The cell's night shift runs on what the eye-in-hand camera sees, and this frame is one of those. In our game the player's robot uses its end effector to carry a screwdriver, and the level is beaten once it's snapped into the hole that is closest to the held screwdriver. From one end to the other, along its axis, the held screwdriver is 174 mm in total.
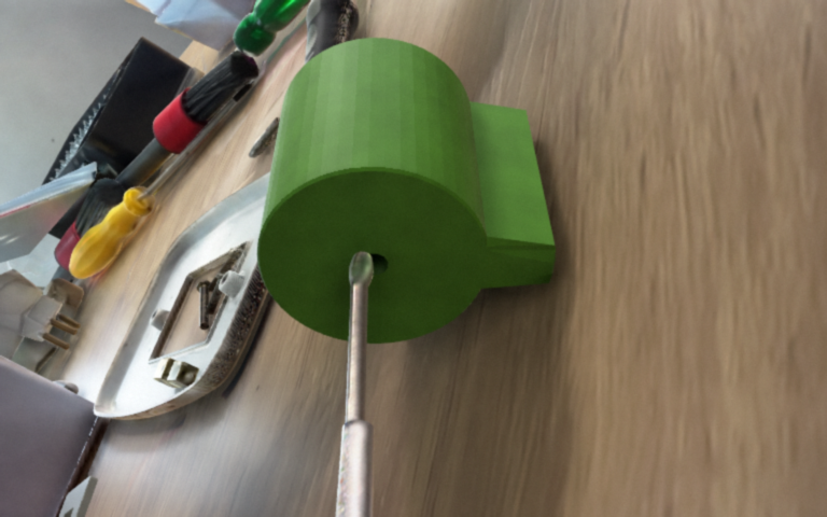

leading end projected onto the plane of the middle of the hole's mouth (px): (362, 253)
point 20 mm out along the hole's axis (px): (371, 347)
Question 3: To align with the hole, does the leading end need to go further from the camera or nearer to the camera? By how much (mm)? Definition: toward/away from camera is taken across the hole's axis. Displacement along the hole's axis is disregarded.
further, 2.5 mm
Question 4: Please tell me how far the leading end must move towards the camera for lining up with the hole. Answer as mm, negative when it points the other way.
-2.5
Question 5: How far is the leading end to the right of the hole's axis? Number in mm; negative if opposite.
-2.0
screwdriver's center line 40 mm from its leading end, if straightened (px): (354, 445)
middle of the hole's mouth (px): (373, 264)
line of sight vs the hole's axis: 41°
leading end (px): (362, 257)
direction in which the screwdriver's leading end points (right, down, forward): [0.00, -0.75, 0.66]
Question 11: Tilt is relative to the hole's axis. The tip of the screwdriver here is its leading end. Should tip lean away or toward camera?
away
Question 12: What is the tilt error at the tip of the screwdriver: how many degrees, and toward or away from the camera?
8° toward the camera
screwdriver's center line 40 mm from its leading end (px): (352, 468)
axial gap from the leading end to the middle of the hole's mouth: 1.0 mm
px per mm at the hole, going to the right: 5.7
